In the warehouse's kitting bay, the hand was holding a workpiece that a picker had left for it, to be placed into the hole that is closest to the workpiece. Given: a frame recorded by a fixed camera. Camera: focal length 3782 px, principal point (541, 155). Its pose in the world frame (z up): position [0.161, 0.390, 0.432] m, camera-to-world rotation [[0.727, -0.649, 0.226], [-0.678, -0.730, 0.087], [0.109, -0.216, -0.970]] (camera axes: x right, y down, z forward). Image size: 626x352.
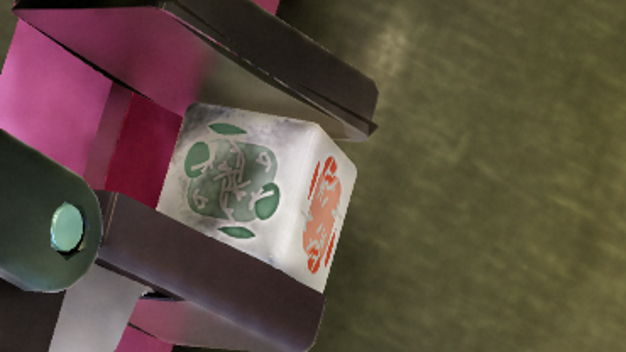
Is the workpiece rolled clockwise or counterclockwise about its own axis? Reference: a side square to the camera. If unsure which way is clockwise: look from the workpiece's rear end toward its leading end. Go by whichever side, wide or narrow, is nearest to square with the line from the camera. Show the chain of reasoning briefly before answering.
Across its leading end, its midline runs from (166, 261) to (208, 119)
Square to the camera, that would run from (172, 264) to (203, 116)
So it's rolled about 13° clockwise
Final answer: clockwise
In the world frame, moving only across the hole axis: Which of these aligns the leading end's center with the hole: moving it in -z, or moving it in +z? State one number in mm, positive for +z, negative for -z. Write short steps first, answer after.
Move down in the image ≈ -4.8 mm, along [-0.78, -0.59, -0.21]
Move away from the camera ≈ 7.5 mm, along [0.41, -0.22, -0.88]
z: -4.8 × -0.21 + 7.5 × -0.88 = -5.6 mm
Final answer: -5.6
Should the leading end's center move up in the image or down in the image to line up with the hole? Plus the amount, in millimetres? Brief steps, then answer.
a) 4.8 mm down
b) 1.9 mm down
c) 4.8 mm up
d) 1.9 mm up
Leading end at (187, 190), hole at (158, 139)
Gap along the axis ≈ 8.5 mm
Pushed straight in, it lands at (118, 176)
Its miss has a component of 44.5 px down in the image
Scale that way ≈ 9.27 px/mm
Offset = 44.5 / 9.27 = 4.8 mm
Final answer: c
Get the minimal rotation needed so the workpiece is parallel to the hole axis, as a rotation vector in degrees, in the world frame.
[-4, -3, -1]
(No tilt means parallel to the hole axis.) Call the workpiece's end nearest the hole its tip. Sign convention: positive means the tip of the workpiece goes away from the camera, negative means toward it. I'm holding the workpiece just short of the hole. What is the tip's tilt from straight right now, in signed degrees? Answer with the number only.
-5
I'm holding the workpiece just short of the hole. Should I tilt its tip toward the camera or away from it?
Away from the camera.
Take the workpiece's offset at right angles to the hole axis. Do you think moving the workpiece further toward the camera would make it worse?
Yes
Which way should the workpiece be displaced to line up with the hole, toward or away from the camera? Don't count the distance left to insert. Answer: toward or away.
away
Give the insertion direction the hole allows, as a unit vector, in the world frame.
[-0.47, 0.78, -0.42]
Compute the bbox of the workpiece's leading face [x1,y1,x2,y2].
[142, 96, 230, 281]
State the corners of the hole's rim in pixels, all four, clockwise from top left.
(149, 37), (212, 91), (166, 238), (101, 188)
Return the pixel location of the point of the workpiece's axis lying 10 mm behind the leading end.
(274, 208)
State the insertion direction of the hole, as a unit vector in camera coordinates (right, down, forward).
[-0.92, -0.17, 0.36]
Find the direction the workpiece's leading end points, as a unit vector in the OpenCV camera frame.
[-0.94, -0.18, 0.28]
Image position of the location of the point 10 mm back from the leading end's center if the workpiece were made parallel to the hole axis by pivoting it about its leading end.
(271, 207)
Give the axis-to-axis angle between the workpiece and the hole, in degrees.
5
